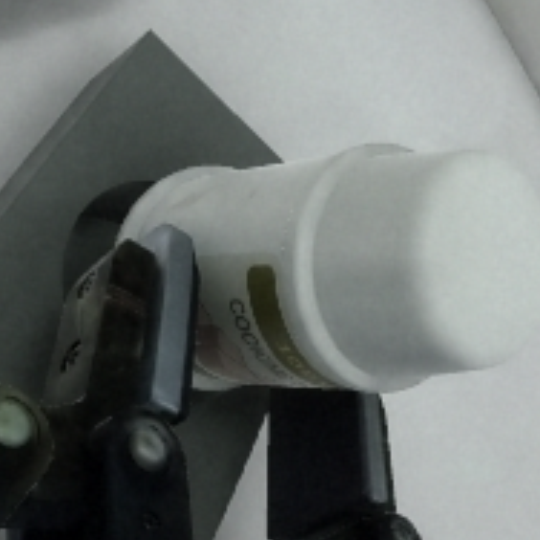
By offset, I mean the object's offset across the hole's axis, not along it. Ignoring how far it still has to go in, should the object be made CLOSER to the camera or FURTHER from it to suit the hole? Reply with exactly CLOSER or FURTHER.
CLOSER

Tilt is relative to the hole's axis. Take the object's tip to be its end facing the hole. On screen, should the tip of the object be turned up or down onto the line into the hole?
down

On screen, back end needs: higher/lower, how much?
Higher, 10°

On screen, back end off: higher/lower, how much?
Lower, 10°

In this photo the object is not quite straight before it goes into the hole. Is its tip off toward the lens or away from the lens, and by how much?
Away from the lens, 11°

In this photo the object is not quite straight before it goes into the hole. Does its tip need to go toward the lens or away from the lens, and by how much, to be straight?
Toward the lens, 11°

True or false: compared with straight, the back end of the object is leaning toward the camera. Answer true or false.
true
